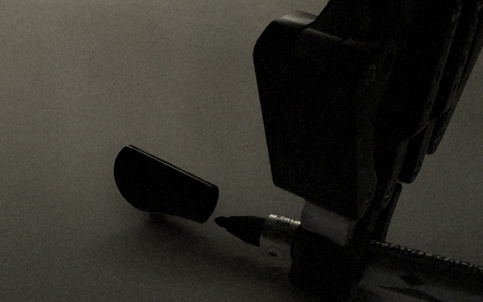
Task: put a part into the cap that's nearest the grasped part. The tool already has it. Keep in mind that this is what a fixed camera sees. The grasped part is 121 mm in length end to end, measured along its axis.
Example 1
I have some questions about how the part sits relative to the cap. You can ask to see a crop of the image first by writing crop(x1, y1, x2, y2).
crop(190, 140, 300, 250)
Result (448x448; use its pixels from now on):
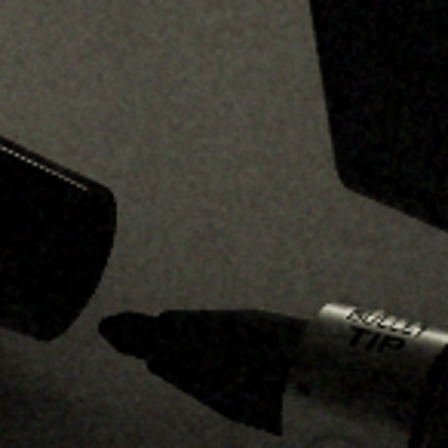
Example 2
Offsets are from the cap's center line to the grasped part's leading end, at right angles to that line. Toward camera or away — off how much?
2 mm away from the camera.
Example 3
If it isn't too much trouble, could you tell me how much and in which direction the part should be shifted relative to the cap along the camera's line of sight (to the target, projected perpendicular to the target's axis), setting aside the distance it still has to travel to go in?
2 mm toward the camera
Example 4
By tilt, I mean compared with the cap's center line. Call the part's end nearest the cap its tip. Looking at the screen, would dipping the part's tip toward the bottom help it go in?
No
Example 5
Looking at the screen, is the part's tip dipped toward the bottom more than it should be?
Yes
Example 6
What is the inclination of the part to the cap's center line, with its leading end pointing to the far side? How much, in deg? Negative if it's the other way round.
9
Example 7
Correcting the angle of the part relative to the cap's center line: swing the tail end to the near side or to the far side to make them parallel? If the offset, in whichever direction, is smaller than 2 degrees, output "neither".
far side
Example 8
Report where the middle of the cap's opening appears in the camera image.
(72, 263)
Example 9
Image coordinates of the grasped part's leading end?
(100, 325)
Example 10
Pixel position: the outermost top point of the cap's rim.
(102, 196)
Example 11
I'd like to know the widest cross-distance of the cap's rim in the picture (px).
146
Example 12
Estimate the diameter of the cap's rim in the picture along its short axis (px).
56
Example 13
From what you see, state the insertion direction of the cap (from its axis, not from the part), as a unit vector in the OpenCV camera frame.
[-0.86, -0.34, 0.37]
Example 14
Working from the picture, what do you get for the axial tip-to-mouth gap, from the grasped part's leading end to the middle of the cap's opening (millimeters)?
4
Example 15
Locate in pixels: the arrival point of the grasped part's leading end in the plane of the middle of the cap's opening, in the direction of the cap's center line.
(64, 309)
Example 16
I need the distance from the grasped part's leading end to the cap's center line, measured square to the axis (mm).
5
